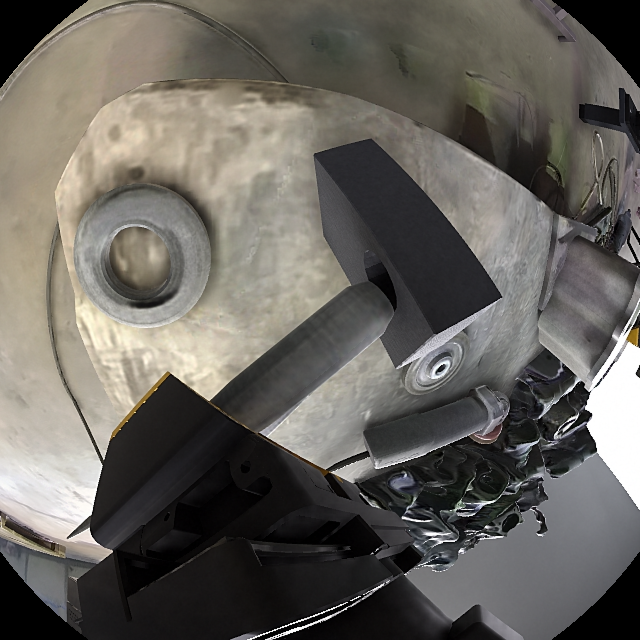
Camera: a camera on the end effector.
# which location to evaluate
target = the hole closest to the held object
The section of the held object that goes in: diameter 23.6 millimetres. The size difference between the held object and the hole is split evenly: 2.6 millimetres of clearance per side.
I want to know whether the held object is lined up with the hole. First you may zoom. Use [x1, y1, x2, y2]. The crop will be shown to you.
[190, 190, 510, 510]
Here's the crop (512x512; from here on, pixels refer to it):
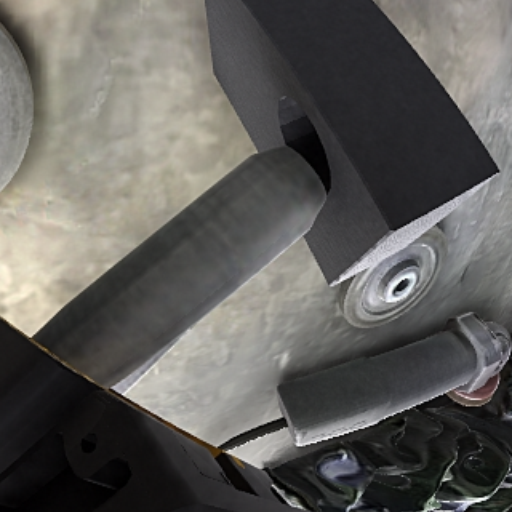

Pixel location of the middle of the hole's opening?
(302,146)

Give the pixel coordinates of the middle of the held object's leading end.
(302,173)

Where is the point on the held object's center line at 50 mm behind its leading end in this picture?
(148,299)

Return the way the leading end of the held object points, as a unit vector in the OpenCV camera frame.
[0.77, -0.63, 0.08]

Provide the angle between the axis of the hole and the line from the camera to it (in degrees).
72 deg

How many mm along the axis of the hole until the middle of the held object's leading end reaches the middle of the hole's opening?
4.9 mm

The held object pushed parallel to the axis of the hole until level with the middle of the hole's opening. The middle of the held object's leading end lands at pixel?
(319,165)

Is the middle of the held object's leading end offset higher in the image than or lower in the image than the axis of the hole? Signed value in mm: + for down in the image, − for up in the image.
6.3

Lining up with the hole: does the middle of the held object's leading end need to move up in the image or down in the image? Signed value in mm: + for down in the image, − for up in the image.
-6.3

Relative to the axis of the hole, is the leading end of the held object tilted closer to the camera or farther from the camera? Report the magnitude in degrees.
Farther, 1 deg

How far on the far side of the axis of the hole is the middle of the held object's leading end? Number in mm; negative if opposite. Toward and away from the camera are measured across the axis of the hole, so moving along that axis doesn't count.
-5.9

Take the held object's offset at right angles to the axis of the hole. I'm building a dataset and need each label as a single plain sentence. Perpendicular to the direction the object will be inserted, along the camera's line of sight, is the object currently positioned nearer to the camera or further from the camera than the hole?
It is positioned nearer to the camera.

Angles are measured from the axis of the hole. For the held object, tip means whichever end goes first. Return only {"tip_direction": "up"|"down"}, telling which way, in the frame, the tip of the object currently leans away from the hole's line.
{"tip_direction": "up"}

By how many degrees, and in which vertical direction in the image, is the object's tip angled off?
15° up
